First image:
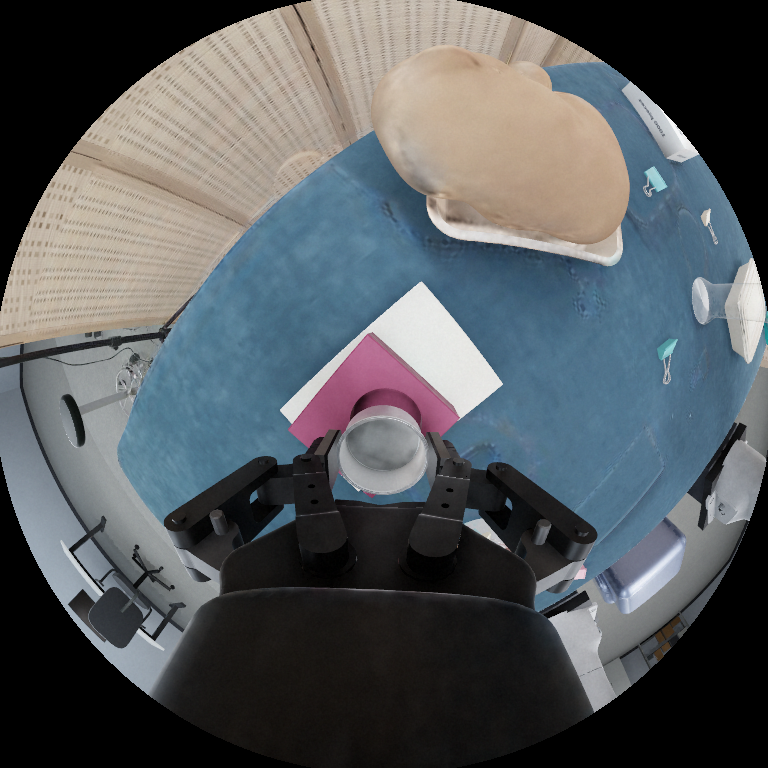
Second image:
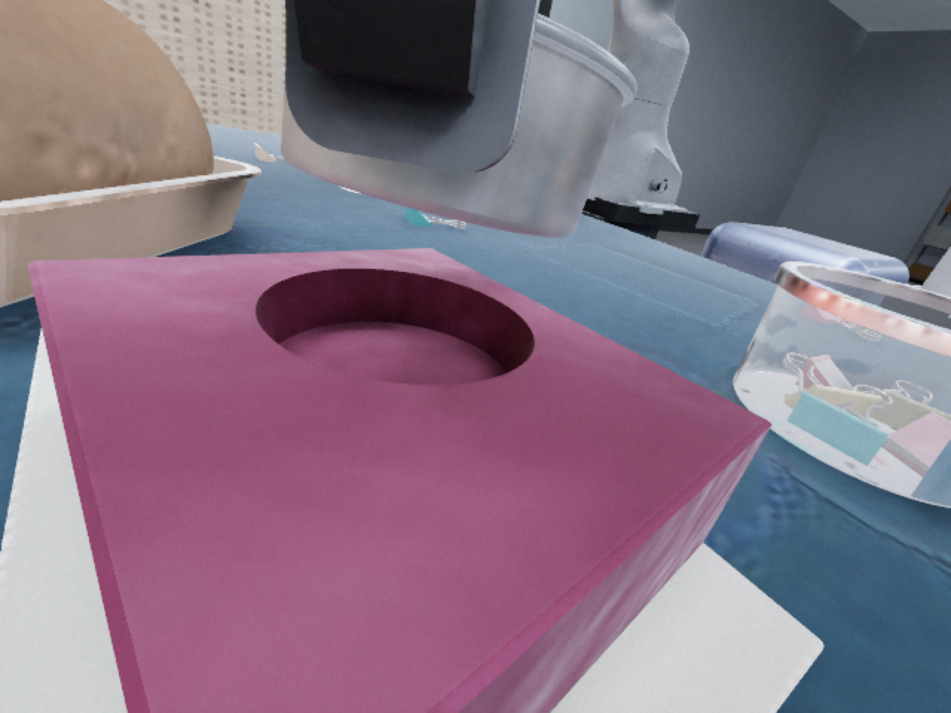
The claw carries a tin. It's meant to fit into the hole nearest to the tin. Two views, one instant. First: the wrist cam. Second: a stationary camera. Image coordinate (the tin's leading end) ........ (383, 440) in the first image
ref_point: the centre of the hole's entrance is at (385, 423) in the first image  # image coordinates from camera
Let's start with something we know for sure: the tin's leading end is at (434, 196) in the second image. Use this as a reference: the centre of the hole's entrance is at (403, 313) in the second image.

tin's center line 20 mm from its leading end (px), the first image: (382, 457)
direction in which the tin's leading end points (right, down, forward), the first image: [0.01, -0.28, 0.96]
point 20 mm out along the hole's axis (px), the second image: (417, 202)
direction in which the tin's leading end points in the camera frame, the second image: [-0.26, 0.89, 0.38]
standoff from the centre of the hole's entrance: 21.5 mm
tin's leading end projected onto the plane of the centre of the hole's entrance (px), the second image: (417, 316)
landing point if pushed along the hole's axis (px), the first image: (385, 427)

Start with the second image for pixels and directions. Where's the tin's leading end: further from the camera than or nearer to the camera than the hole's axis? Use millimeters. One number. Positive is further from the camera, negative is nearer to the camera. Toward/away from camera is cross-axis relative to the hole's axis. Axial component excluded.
-0.4

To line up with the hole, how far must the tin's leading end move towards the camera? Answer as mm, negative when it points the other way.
-0.4

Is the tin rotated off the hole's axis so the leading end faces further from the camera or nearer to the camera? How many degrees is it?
nearer, 3.3 deg

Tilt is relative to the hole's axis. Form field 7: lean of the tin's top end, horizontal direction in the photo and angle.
Right, 4.3°

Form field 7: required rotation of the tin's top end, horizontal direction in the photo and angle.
Left, 4.3°

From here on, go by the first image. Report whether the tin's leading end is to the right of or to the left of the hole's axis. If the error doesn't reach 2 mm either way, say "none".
none
